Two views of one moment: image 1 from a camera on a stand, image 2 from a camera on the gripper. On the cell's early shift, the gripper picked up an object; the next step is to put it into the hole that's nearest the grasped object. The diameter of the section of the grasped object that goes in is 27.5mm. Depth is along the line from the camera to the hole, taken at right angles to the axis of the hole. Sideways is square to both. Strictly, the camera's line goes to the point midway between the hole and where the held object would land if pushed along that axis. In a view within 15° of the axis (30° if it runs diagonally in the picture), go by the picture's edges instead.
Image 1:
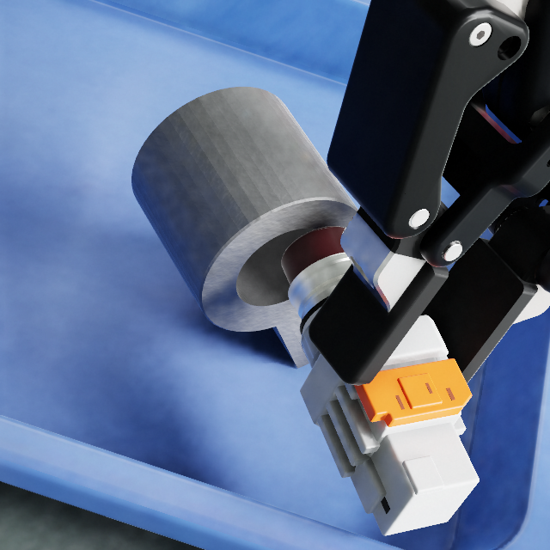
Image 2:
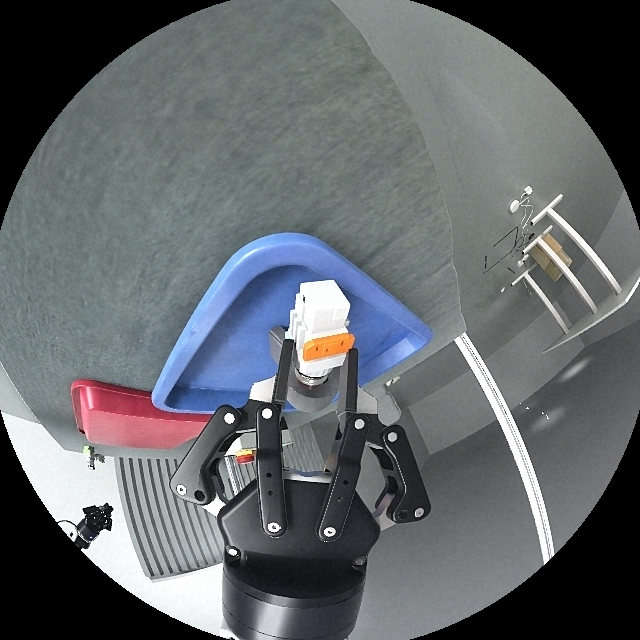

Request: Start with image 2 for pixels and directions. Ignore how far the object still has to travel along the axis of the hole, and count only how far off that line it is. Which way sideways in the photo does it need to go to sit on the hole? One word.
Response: right
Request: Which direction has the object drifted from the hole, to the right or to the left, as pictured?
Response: It has drifted to the left.
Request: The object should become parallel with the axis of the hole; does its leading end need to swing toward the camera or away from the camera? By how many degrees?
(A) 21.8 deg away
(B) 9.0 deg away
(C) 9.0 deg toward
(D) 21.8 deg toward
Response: B
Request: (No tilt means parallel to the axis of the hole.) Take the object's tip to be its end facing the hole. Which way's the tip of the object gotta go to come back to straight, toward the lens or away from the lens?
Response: Away
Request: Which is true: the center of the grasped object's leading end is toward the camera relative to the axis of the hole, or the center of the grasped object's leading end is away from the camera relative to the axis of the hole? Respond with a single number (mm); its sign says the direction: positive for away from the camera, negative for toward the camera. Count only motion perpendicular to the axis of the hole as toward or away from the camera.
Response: -10.2
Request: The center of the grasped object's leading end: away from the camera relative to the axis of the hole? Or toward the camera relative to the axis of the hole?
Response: toward
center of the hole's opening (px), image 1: [285, 267]
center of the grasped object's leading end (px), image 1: [316, 247]
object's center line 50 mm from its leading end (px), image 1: [387, 404]
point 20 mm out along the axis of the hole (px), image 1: [318, 320]
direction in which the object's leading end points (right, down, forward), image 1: [-0.35, -0.80, 0.49]
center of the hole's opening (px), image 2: [314, 367]
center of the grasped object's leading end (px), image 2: [310, 378]
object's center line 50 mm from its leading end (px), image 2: [318, 334]
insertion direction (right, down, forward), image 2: [-0.13, 0.59, 0.80]
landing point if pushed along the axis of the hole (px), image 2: [310, 379]
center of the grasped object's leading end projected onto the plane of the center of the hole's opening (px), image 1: [313, 243]
